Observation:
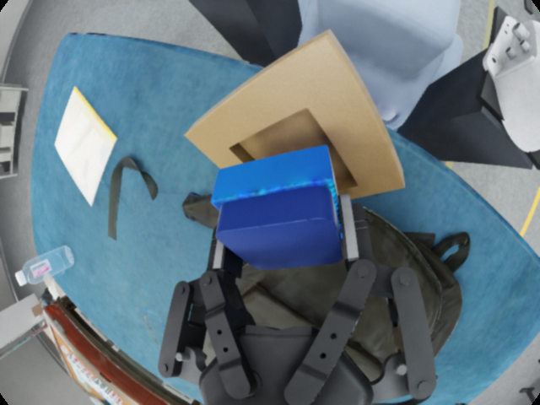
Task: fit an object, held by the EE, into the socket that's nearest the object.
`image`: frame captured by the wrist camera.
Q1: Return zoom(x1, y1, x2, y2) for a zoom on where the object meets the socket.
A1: zoom(170, 60, 420, 310)
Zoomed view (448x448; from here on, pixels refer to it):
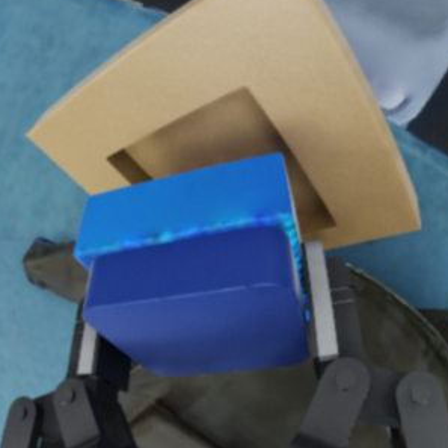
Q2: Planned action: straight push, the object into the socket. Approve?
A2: Not yet. Tilt the object's tail end 14° left, pivoting on its leading end. Roll it 19° counterclockwise, as seen from its tail end. Then slide it straight in.
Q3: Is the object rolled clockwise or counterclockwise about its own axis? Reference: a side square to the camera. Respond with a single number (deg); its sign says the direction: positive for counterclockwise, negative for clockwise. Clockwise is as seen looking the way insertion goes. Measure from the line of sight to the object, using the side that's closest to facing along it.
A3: +18
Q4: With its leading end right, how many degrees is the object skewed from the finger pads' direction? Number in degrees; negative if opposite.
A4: 0
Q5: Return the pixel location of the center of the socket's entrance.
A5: (220, 189)
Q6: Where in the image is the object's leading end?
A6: (208, 234)
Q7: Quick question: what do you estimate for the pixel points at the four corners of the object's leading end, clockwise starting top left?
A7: (86, 195), (281, 149), (306, 267), (160, 289)
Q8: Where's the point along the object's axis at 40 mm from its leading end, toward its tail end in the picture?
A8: (206, 340)
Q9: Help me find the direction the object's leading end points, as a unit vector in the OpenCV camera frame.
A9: [0.05, -0.83, 0.56]
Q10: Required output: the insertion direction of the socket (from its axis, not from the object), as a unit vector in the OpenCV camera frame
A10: [0.29, -0.79, 0.54]
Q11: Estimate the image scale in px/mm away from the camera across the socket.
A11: 1.8
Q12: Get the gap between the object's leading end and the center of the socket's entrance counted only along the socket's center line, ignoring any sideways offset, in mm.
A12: 22.4 mm
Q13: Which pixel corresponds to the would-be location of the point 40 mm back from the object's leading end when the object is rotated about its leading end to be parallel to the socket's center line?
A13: (175, 335)
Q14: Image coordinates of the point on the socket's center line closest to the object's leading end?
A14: (206, 233)
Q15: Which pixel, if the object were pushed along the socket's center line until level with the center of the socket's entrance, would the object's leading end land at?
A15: (222, 190)
